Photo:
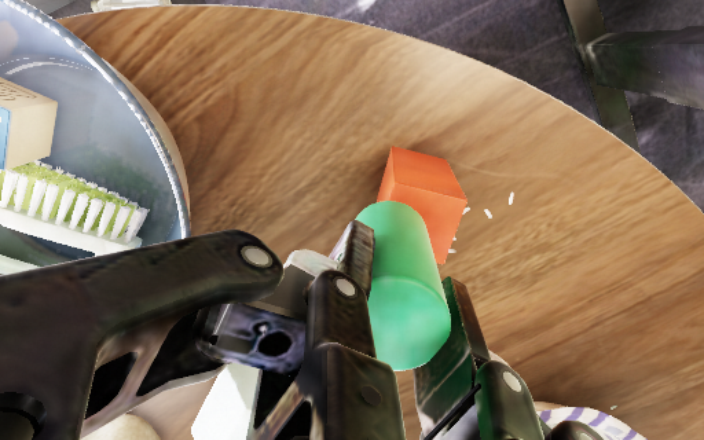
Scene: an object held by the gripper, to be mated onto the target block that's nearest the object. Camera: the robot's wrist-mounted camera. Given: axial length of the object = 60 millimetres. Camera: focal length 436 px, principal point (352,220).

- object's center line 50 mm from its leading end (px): (391,308)
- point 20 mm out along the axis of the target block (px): (424,247)
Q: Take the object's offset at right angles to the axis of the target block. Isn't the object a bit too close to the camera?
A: No
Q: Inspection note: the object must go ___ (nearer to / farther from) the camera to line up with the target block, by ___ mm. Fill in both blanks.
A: Nearer to, 1 mm
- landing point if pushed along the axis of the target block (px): (388,230)
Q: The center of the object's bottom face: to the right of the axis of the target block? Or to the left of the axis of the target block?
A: left
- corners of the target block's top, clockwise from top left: (394,181), (468,200), (444,265), (374,248)
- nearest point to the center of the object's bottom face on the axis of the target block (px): (421,229)
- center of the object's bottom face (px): (389,235)
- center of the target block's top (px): (420,224)
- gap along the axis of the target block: 5 mm
